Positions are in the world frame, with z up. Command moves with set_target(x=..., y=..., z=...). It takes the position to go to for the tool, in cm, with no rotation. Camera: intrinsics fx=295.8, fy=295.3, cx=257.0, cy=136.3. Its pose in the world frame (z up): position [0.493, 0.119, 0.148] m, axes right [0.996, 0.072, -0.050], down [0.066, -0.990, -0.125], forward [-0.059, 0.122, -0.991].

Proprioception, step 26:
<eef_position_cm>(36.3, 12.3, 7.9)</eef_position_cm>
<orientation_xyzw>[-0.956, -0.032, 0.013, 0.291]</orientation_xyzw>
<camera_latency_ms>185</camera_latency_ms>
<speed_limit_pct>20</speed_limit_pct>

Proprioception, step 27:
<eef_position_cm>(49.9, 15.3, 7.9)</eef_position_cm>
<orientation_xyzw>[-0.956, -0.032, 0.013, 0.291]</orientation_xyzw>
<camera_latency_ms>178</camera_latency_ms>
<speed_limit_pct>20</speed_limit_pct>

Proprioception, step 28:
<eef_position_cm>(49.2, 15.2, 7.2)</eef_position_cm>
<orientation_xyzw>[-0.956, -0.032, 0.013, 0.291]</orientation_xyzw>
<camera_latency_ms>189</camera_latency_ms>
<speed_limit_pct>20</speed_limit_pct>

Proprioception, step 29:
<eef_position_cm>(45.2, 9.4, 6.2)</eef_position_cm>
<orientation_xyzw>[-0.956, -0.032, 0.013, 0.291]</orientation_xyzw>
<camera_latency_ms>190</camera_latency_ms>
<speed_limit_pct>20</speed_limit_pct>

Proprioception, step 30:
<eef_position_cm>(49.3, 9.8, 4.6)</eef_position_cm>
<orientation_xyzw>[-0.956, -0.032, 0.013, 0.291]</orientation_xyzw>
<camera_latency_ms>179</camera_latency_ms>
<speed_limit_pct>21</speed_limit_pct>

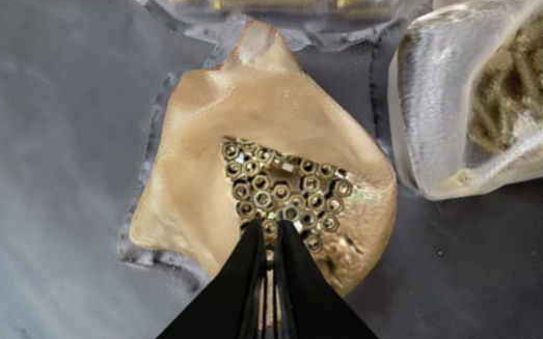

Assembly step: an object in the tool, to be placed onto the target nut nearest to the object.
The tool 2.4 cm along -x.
set_target(x=46.9, y=9.8, z=4.6)
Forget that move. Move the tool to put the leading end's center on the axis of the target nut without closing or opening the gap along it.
set_target(x=49.3, y=10.0, z=4.6)
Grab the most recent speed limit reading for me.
21%
